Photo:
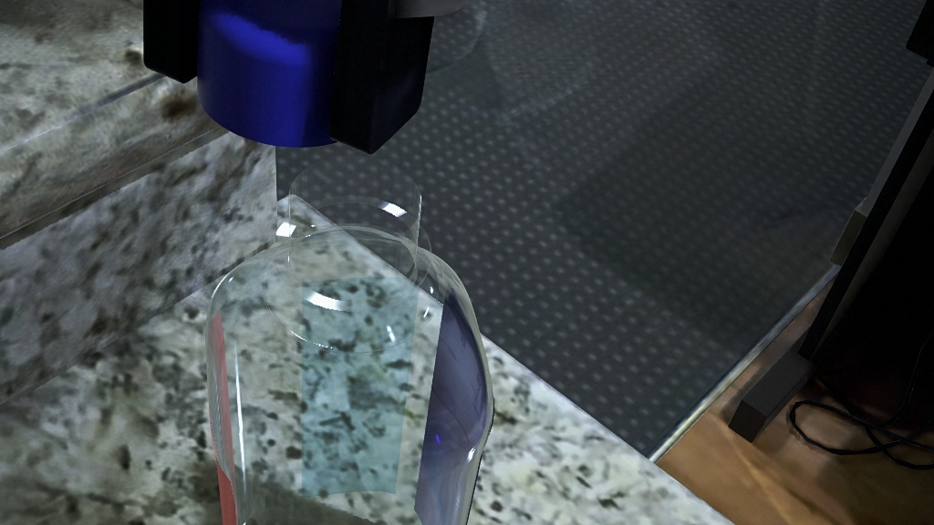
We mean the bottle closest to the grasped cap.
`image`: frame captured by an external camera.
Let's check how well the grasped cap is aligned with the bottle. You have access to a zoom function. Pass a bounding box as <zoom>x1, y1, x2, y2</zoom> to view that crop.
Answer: <zoom>50, 0, 550, 500</zoom>
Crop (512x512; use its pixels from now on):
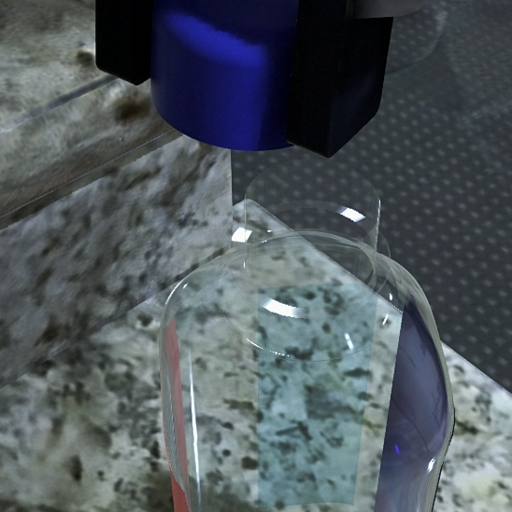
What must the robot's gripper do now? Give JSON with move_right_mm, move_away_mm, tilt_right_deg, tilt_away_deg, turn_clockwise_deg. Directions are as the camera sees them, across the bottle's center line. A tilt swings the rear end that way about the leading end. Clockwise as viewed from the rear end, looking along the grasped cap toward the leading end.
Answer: {"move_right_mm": 12.4, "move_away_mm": -1.5, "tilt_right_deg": -4, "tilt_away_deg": -3, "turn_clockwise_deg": 0}
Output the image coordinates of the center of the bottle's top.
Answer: (312, 202)
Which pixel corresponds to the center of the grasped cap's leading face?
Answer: (244, 97)
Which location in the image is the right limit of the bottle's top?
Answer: (381, 204)
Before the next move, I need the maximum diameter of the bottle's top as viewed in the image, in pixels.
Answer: 136 px
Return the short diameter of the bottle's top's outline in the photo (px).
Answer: 91 px
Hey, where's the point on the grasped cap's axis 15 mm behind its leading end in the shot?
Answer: (249, 20)
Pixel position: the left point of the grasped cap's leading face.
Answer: (150, 88)
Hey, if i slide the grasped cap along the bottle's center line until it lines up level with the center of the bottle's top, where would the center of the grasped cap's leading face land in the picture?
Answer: (246, 195)
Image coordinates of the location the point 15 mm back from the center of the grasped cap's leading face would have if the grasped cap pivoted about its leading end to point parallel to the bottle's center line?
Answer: (243, 22)
